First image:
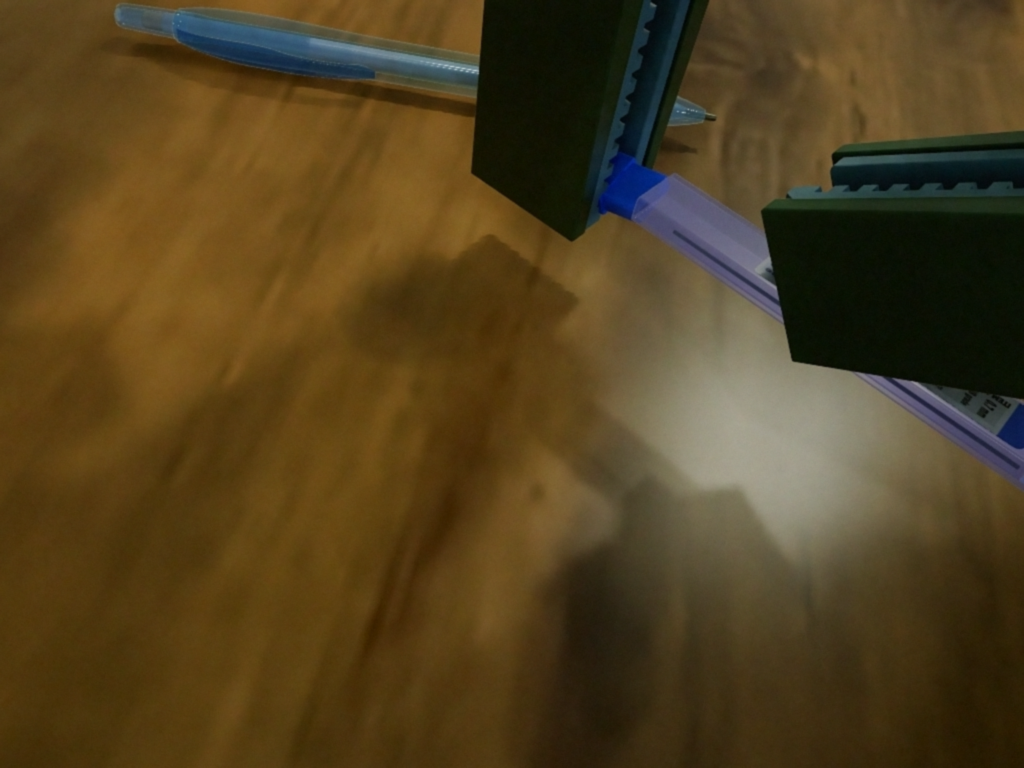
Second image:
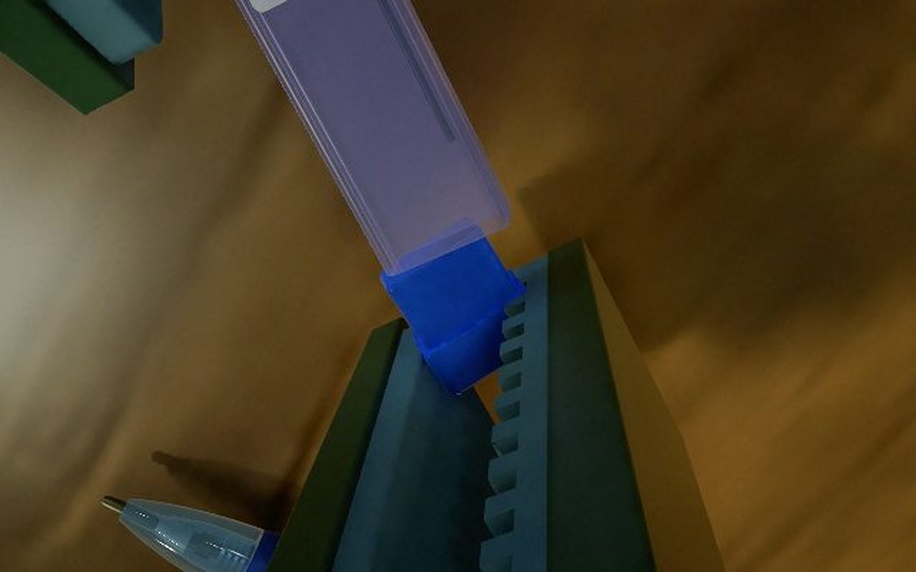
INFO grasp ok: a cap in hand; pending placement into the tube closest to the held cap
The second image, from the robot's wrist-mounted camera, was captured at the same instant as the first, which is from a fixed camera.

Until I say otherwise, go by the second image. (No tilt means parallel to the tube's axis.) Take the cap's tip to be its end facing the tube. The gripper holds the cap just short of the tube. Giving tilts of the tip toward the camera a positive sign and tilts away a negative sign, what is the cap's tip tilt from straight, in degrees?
+13°

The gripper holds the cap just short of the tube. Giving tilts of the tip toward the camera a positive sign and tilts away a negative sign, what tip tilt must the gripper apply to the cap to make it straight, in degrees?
-13°

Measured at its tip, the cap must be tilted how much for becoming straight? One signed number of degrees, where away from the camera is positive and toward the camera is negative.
+13°

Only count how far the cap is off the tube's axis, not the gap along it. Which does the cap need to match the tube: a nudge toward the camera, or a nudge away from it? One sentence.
It needs a nudge toward the camera.

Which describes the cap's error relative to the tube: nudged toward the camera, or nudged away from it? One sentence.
It's nudged away from the camera.

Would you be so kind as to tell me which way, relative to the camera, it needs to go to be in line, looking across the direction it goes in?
Toward the camera

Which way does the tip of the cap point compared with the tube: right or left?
Left

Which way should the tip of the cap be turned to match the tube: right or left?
Right

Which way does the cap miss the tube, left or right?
left

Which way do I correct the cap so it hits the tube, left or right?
right
